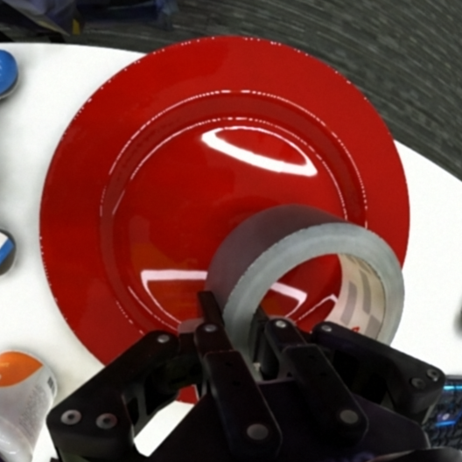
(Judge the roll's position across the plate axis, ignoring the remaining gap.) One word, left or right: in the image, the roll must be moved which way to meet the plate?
left
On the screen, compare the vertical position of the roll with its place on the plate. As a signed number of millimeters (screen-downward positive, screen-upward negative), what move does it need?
-21 mm
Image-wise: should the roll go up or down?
Up
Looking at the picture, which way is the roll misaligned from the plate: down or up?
Down
